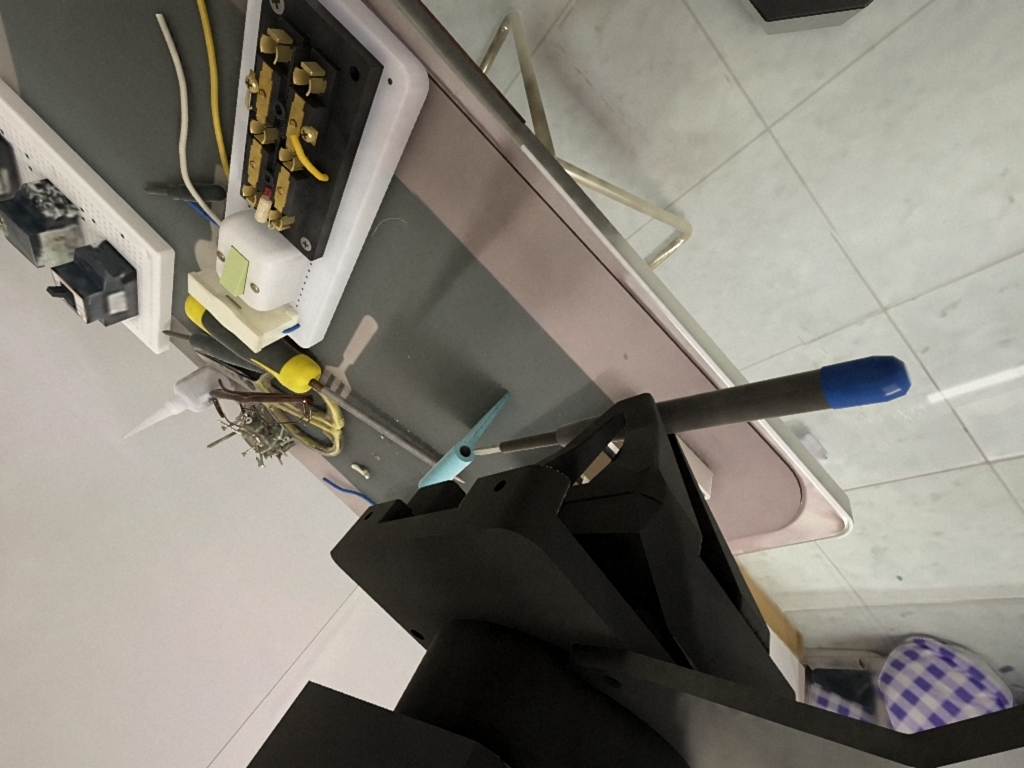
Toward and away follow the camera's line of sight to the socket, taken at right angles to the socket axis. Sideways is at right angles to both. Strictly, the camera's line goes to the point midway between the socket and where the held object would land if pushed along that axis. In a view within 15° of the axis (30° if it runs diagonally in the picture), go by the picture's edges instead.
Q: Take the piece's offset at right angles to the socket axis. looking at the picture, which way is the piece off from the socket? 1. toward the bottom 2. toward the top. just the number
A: 1

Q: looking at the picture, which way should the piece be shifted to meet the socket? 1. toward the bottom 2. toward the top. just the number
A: 2

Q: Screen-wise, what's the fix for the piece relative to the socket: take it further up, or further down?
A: Take it further up on the screen.

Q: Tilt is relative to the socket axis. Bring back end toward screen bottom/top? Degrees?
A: Toward screen top, 17°

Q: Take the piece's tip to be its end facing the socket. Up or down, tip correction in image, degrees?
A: Down 17°

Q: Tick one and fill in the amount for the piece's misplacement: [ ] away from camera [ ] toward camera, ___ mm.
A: Away from camera, 1.2 mm

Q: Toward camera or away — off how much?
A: 1.2 mm away from the camera.
